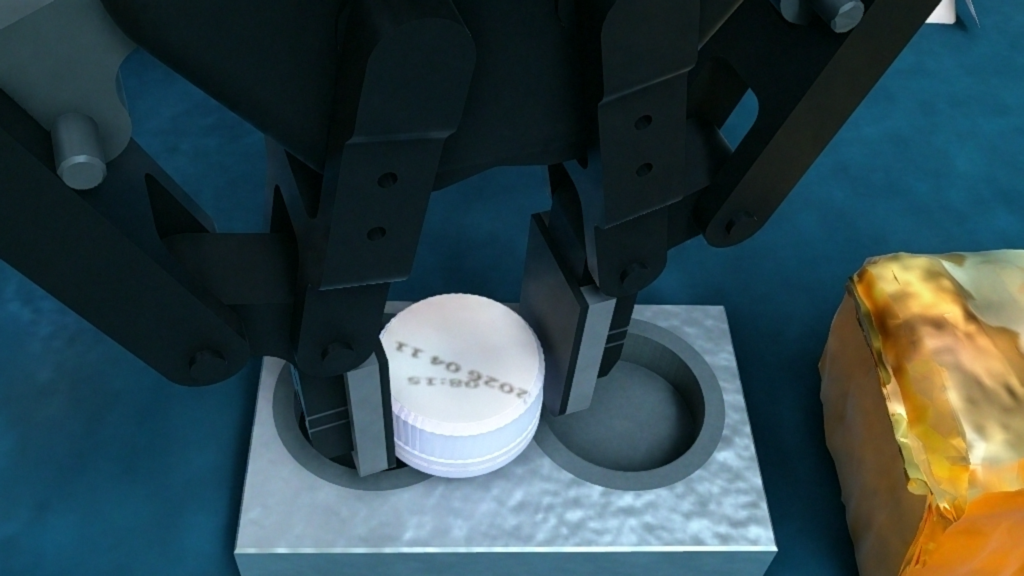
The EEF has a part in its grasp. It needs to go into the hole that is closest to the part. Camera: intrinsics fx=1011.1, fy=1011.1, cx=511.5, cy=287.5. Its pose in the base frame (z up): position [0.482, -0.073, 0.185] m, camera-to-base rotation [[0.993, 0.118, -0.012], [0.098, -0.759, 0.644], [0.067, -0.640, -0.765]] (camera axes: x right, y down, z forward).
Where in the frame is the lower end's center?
(457, 404)

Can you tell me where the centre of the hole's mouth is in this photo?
(379, 396)

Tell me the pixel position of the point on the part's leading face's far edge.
(454, 337)

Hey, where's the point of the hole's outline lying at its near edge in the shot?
(378, 471)

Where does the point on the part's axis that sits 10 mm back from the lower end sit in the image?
(458, 375)

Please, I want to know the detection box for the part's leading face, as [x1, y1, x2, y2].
[373, 337, 540, 478]

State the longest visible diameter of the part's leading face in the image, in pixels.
167

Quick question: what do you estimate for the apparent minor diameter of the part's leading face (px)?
141

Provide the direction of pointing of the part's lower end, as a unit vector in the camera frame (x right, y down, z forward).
[-0.06, 0.64, 0.77]

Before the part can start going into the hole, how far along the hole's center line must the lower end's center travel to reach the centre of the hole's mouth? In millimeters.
1.4 mm

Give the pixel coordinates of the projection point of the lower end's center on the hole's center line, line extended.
(379, 392)

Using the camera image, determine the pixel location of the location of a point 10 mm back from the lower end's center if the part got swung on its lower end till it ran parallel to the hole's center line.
(458, 375)

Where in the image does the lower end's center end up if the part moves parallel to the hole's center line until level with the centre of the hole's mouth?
(456, 408)

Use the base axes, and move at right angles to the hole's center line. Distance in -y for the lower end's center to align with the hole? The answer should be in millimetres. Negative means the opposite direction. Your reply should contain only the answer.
-0.6

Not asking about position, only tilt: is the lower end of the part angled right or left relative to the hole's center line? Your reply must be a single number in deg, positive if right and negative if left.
0

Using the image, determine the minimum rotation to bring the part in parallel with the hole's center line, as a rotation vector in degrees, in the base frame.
[0, 0, 0]

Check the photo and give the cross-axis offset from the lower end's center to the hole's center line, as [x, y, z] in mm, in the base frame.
[-15.5, 0.6, 0.0]

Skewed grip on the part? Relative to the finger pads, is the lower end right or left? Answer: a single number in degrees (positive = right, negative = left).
0

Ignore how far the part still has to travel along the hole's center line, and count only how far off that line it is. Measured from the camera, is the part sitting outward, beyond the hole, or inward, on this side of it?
Inward

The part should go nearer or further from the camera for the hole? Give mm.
Further, 3.2 mm.
